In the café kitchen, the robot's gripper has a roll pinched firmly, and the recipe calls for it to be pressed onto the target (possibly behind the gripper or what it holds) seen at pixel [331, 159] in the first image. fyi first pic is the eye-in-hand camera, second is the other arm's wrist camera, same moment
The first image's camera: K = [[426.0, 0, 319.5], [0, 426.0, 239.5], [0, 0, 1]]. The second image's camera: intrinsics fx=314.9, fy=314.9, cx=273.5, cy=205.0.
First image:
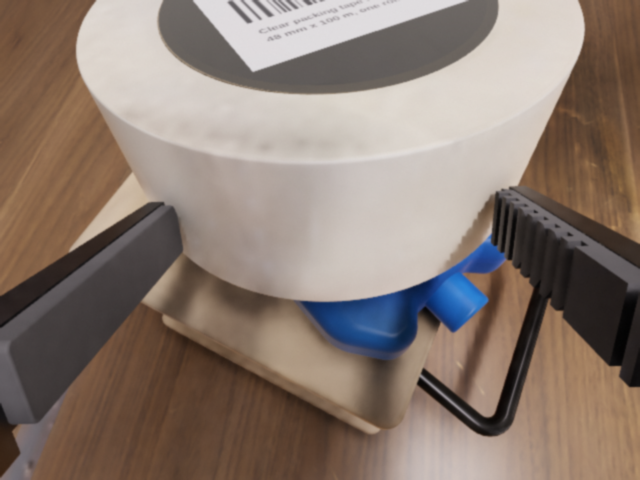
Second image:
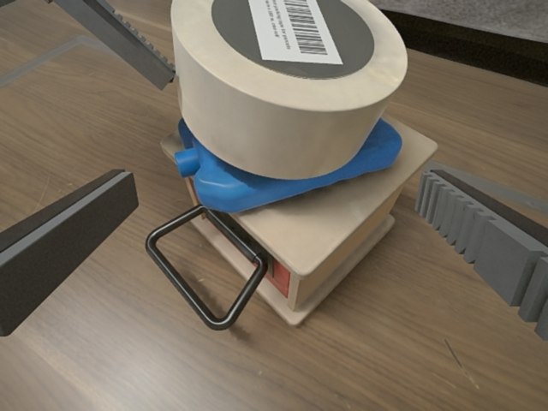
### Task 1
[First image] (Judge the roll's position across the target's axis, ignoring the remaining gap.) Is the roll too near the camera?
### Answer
Yes
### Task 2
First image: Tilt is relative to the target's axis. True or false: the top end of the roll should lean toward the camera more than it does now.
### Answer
True
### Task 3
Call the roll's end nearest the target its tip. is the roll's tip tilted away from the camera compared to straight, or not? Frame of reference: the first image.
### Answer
no
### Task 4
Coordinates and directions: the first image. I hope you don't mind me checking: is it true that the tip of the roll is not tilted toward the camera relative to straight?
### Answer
No
